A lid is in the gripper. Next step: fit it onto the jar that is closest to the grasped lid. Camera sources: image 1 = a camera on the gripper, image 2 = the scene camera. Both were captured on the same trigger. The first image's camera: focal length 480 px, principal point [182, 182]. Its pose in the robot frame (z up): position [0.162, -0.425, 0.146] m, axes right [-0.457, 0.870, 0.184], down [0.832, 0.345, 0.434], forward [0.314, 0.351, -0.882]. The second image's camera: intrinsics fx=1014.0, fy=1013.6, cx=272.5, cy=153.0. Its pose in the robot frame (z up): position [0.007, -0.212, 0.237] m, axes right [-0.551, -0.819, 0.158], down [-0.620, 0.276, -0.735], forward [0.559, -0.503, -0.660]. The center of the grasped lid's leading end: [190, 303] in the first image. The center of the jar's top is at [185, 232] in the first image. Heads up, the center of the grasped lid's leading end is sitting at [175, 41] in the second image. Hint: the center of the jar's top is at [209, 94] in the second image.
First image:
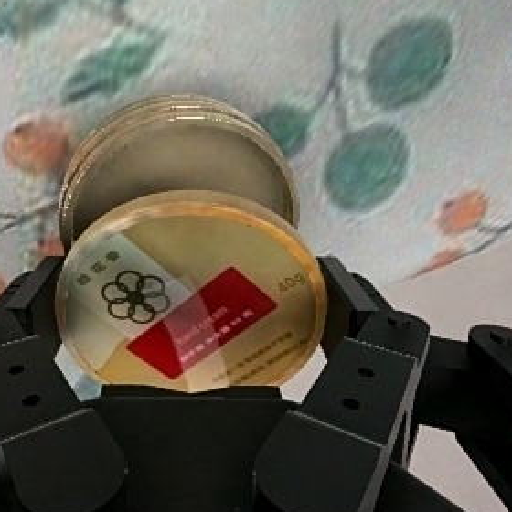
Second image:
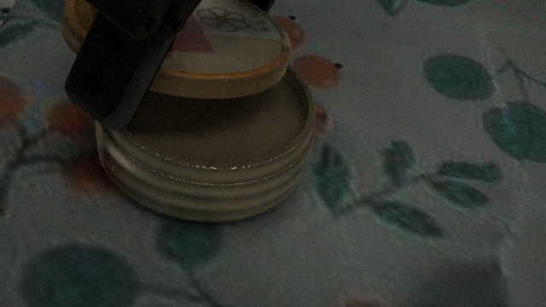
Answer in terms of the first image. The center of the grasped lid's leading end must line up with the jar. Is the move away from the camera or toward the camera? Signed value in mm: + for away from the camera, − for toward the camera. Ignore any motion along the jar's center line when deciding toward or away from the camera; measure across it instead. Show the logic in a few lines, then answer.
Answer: The first image: leading end at [190, 303], jar at [185, 232]
The second image: leading end at [175, 41], jar at [209, 94]
Let g be the gap along the axis, d the offset away from the first image's camera, and s the offset to the right in the first image
s ≈ -5.2 mm
In the first image it looks 19.5 mm out along the axis: 0.56 g + 0.83 d + 0.03 s = 19.5
In the second image it looks 15.3 mm out along the axis: 0.78 g + 0.11 d - 0.61 s = 15.3
Solving: g = 13.5 mm, d = 14.6 mm
So: -14.6
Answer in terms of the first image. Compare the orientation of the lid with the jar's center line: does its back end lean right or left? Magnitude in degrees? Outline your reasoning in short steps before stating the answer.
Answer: Leading end at [190, 303]
10 mm back along its center line: [190, 329]
If it were straight, that would be at [198, 328]
The difference has a component of 7.4 px left
At about 3.75 px/mm, that's 7.4 / 3.75 = 2.0 mm
Its back end leans asin(2.0 / 10) = 12° that way, so its leading end points right
So: 12° left
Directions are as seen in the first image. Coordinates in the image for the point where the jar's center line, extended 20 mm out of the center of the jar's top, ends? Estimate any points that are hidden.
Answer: [200, 272]
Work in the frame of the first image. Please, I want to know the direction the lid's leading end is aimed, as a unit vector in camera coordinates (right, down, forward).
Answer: [0.01, -0.47, 0.88]
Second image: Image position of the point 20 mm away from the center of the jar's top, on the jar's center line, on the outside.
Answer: [216, 46]
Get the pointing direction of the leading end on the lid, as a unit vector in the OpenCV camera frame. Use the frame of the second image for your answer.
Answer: [-0.22, 0.84, 0.50]
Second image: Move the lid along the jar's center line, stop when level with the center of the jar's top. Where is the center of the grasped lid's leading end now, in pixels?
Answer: [172, 74]
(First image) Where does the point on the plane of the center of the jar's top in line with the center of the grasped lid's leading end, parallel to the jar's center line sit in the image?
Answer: [182, 275]
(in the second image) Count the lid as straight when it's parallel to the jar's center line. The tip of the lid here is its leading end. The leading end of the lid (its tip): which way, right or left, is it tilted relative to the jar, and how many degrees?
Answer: Left, 4°
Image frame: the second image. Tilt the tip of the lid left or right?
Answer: Right
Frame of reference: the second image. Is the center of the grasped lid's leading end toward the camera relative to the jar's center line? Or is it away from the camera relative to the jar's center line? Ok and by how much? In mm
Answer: 8.1 mm away
